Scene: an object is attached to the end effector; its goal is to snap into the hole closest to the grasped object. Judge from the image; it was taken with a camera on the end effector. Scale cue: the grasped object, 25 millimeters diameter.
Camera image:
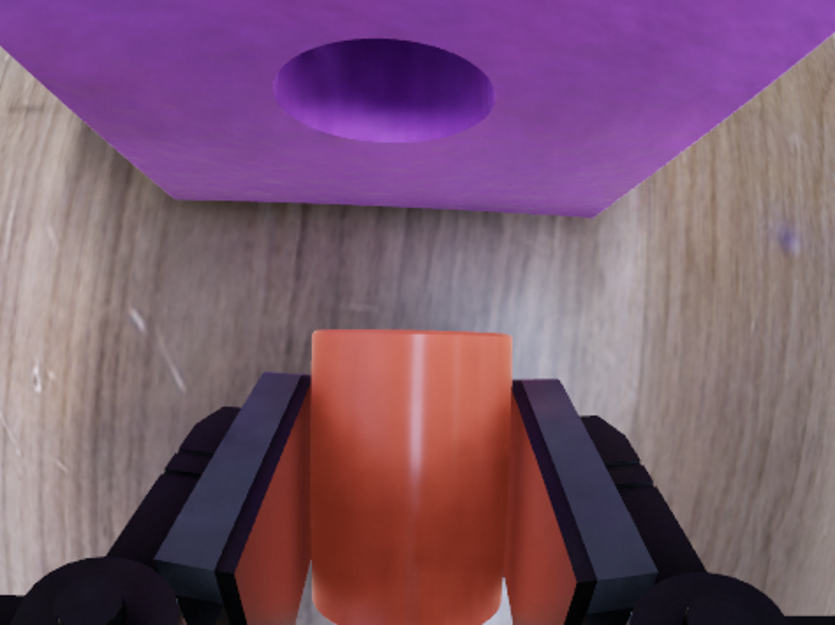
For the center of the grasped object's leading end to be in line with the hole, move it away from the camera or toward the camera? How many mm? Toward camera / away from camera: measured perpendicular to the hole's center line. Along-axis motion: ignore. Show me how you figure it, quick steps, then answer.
Leading end at x=412, y=334, hole at x=383, y=99
Gap along the axis ≈ 30.7 mm
Pushed straight in, it lands at x=420, y=110
Its miss has a component of 9.0 px away from the camera
Scale that way ≈ 3.28 px/mm
Offset = 9.0 / 3.28 = 2.7 mm
Final answer: toward, 2.7 mm

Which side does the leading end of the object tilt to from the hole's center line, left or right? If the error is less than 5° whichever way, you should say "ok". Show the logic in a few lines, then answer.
Leading end at x=412, y=334
30 mm back along its center line: x=407, y=561
If it were straight, that would be at x=403, y=563
The difference has a component of 4.1 px right
At about 7.79 px/mm, that's 4.1 / 7.79 = 0.5 mm
Its back end leans asin(0.5 / 30) = 1° that way, so its leading end points left
Final answer: ok

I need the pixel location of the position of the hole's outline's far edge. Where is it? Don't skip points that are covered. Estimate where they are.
x=384, y=142

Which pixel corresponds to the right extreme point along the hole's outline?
x=493, y=105

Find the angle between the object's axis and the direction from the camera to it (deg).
88°

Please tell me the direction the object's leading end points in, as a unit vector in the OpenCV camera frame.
[0.02, -0.99, 0.17]

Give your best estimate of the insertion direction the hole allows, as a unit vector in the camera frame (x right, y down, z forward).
[0.04, -0.98, 0.19]

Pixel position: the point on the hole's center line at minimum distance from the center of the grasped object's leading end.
x=371, y=331
